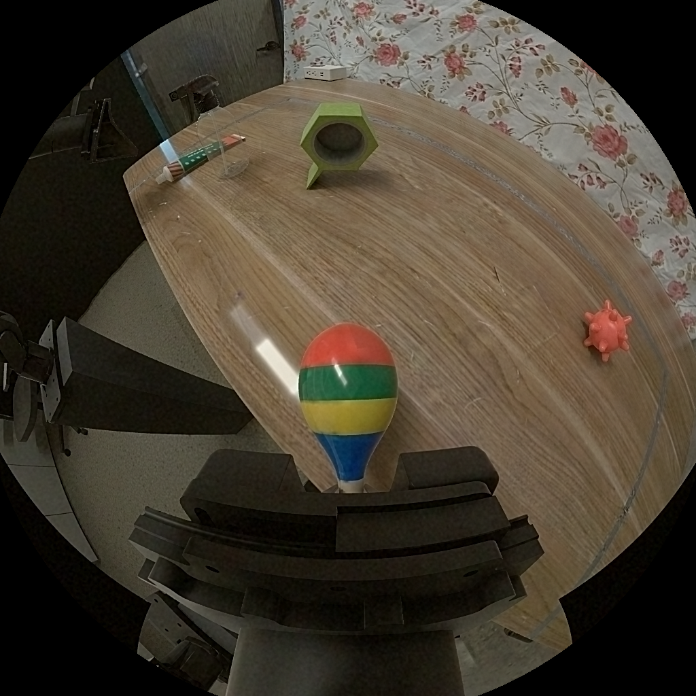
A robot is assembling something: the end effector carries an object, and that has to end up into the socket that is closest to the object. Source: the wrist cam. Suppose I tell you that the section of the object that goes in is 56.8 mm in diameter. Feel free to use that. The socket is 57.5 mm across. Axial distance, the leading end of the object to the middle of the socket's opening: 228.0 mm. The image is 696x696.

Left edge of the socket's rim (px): (314, 145)
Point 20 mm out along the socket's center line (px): (339, 151)
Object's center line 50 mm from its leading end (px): (348, 409)
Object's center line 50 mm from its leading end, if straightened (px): (348, 409)

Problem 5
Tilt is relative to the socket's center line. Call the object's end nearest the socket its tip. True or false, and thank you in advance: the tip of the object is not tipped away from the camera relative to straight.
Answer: True

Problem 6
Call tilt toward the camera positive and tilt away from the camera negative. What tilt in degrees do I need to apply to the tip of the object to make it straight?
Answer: -7.2°
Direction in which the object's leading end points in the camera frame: [-0.03, -0.98, 0.18]
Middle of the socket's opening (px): (339, 144)
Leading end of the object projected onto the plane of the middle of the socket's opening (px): (342, 140)
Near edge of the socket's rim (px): (339, 122)

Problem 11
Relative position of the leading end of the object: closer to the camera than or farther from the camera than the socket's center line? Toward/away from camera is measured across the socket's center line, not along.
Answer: Closer
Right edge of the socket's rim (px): (364, 144)
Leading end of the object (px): (346, 324)
